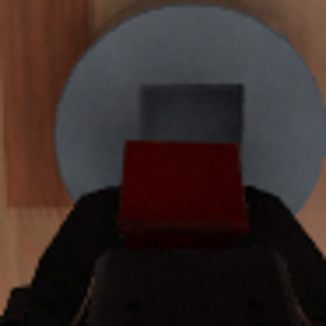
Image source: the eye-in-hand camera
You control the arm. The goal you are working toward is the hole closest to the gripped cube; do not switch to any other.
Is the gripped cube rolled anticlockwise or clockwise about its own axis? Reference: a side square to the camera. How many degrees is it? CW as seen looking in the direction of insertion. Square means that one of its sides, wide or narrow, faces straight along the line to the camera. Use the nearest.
clockwise, 3°
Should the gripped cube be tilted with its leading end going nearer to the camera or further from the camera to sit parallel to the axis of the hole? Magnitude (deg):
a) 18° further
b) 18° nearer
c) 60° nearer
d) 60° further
a
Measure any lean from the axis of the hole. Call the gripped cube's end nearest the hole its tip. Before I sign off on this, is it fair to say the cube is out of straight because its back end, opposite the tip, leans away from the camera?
Yes
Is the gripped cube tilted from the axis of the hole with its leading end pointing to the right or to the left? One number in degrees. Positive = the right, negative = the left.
2
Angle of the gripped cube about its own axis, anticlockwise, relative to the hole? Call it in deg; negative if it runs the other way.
-2
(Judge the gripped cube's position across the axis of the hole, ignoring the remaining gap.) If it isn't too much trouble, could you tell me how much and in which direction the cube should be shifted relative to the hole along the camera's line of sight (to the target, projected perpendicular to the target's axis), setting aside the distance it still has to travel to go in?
1.6 mm toward the camera
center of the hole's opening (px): (191, 137)
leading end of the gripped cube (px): (178, 184)
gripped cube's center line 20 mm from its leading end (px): (179, 244)
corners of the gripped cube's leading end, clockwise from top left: (124, 136), (238, 139), (229, 229), (123, 226)
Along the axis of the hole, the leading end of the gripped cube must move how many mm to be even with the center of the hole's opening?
Can't tell exactly at this size: roughly 10 to 33 mm. A closer look would settle it.
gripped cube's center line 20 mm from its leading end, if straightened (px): (180, 221)
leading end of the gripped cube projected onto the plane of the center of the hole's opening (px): (177, 144)
